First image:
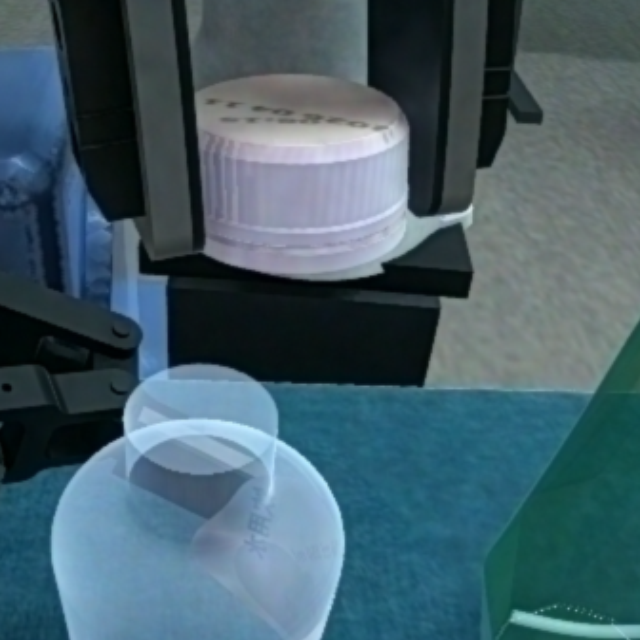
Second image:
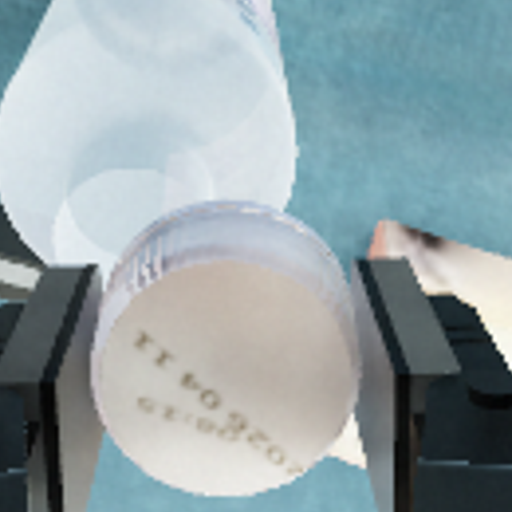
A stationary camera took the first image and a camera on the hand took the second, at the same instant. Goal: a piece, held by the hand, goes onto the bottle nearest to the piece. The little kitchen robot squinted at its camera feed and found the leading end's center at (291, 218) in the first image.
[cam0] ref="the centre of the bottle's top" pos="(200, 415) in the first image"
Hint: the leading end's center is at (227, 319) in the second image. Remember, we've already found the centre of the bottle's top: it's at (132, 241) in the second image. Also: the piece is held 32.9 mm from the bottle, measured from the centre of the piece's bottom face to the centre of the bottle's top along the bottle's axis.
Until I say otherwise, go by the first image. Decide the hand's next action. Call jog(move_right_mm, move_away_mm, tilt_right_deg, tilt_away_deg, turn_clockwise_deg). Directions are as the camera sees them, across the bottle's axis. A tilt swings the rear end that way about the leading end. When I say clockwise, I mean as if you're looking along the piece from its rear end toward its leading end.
jog(-12.4, -8.1, 3, -6, 0)
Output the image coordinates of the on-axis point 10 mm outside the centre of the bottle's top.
(201, 369)
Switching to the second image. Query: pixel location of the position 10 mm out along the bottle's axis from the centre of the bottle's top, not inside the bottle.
(129, 269)
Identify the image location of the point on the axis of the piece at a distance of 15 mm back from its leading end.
(227, 367)
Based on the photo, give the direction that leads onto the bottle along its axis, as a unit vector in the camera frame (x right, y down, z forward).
[-0.03, -0.33, 0.94]
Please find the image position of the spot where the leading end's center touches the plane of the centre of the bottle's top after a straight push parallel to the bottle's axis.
(223, 216)
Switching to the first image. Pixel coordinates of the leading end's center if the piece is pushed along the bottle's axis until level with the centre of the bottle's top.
(278, 385)
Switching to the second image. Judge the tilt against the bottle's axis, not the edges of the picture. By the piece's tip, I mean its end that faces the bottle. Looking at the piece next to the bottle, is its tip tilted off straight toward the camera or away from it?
Its tip is tilted off away from the camera.
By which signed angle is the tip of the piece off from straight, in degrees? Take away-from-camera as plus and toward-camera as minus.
+7°
